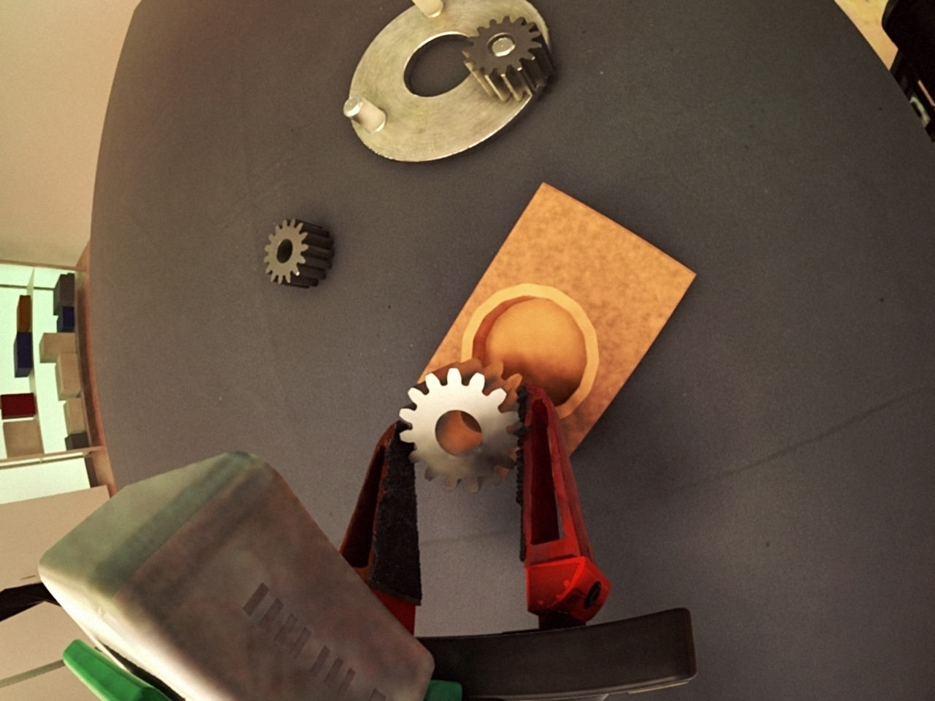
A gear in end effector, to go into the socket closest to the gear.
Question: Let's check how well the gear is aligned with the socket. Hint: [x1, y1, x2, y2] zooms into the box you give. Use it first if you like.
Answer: [320, 120, 710, 510]
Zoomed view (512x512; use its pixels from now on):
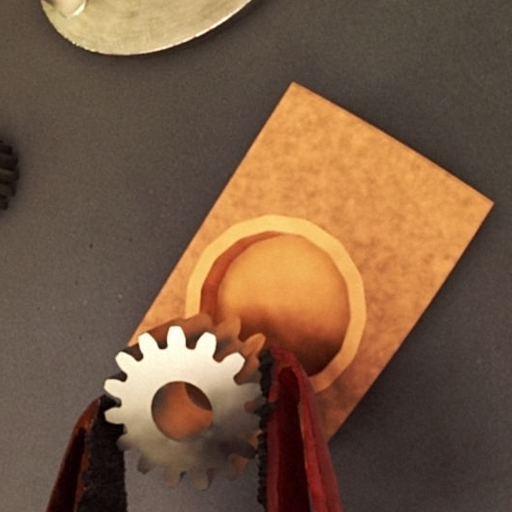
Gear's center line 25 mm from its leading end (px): (181, 411)
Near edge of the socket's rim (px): (348, 289)
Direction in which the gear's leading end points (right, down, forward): [0.31, -0.12, 0.94]
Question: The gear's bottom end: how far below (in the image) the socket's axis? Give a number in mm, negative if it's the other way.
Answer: 17.2
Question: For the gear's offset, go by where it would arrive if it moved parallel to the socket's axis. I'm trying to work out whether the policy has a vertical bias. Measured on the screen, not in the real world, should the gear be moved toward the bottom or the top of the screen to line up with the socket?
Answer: Top
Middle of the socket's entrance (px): (271, 309)
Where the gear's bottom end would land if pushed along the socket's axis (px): (230, 377)
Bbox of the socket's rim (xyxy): [198, 231, 349, 387]
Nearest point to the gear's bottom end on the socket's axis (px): (255, 310)
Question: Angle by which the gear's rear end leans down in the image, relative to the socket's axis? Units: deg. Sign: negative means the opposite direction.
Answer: 7.9
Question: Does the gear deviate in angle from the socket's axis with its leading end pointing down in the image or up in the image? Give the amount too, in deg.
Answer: Up, 7.9°
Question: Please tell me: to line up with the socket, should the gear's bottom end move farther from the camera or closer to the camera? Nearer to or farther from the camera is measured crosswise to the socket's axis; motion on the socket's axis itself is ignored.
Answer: Closer
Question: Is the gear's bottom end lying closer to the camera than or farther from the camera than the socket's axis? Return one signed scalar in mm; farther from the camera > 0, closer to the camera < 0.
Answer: 18.0
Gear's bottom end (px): (210, 385)
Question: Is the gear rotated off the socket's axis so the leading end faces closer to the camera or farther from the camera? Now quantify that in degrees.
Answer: Farther, 3.7°
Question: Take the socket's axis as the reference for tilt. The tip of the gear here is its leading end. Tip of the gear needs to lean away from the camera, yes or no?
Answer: No
